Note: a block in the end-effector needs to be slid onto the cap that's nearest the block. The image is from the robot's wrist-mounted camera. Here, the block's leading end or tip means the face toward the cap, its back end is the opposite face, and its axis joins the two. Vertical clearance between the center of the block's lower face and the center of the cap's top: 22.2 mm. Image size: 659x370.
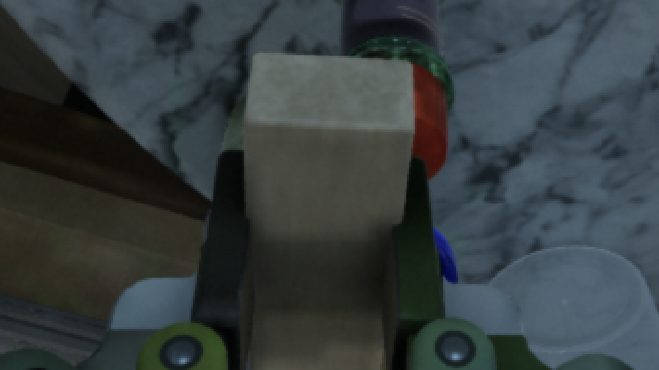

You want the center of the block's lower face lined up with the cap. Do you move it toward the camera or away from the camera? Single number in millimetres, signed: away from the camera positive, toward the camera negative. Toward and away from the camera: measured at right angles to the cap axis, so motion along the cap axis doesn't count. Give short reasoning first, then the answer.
Leading end at (324, 204), cap at (393, 152)
Gap along the axis ≈ 22.2 mm
Pushed straight on, it lands at (329, 123)
Its miss has a component of 28.7 px toward the camera
Scale that way ≈ 3.65 px/mm
Offset = 28.7 / 3.65 = 7.9 mm
Answer: +7.9
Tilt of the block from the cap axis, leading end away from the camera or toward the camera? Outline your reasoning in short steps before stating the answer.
Leading end at (324, 204)
10 mm back along its center line: (323, 249)
If it were straight, that would be at (322, 246)
The difference has a component of 3.4 px away from the camera
At about 3.87 px/mm, that's 3.4 / 3.87 = 0.9 mm
Its back end leans asin(0.9 / 10) = 5° that way, so its leading end points toward the camera
Answer: Toward
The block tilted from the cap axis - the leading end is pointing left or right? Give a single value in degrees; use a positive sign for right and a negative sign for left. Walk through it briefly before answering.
Leading end at (324, 204)
10 mm back along its center line: (323, 249)
If it were straight, that would be at (322, 246)
The difference has a component of 0.7 px right
At about 5.75 px/mm, that's 0.7 / 5.75 = 0.1 mm
Its back end leans asin(0.1 / 10) = 1° that way, so its leading end points left
Answer: -1
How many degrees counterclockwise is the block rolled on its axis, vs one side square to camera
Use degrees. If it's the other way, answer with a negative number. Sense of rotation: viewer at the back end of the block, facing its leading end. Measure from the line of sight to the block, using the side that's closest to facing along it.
-1
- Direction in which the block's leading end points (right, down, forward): [-0.01, -0.67, 0.75]
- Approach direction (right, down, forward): [0.00, -0.60, 0.80]
